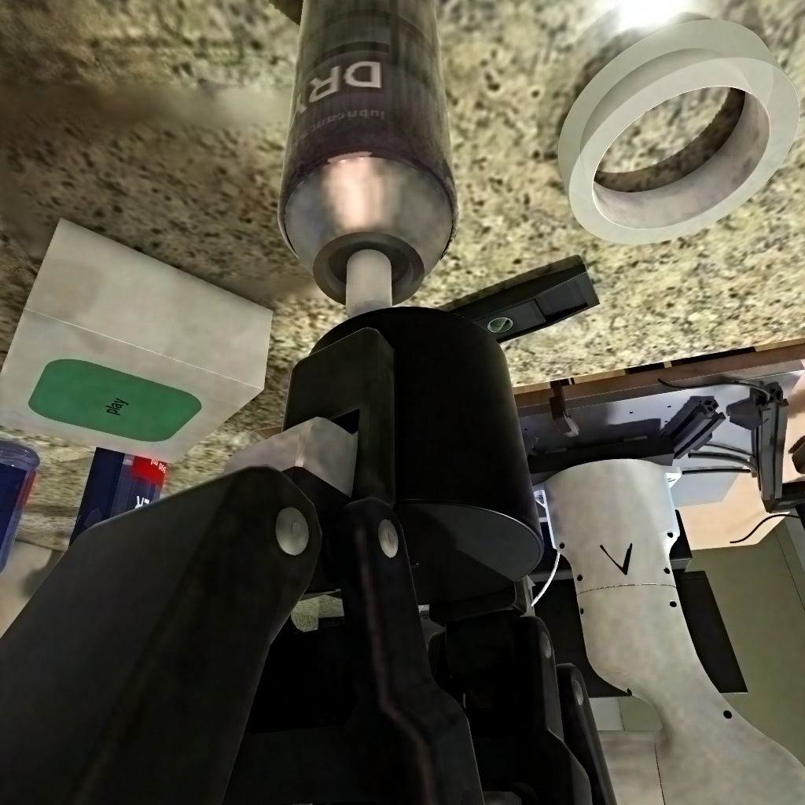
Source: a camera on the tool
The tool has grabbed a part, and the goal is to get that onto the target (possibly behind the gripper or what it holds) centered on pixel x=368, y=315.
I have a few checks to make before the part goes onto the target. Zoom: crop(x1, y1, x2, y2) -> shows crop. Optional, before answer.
crop(300, 230, 600, 530)
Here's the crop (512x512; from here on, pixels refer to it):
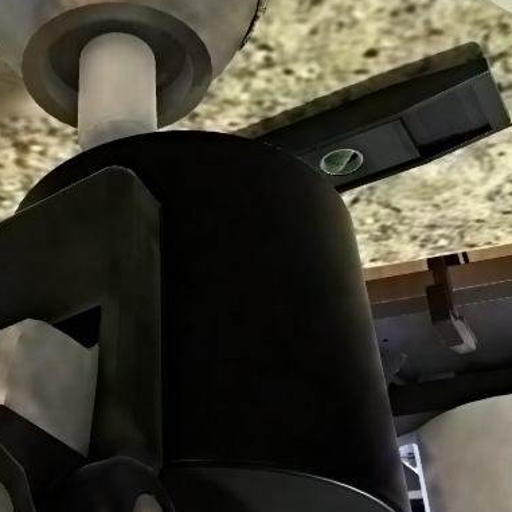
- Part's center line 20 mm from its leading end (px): (185, 375)
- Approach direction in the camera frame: [-0.03, -0.88, 0.48]
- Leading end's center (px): (180, 262)
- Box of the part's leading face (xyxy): [6, 128, 354, 361]
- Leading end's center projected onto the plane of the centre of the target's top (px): (177, 171)
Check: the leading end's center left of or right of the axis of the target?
Right
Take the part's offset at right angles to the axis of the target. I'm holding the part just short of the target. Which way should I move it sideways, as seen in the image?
Left.
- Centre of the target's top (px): (117, 145)
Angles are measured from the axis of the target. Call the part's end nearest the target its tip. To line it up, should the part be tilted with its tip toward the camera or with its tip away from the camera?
Tilt it 10° with its tip toward the camera.
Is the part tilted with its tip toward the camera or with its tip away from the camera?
It's tilted 10° with its tip away from the camera.
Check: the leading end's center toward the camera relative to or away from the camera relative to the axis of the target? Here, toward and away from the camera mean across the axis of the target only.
Away
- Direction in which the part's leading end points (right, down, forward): [-0.03, -0.78, 0.63]
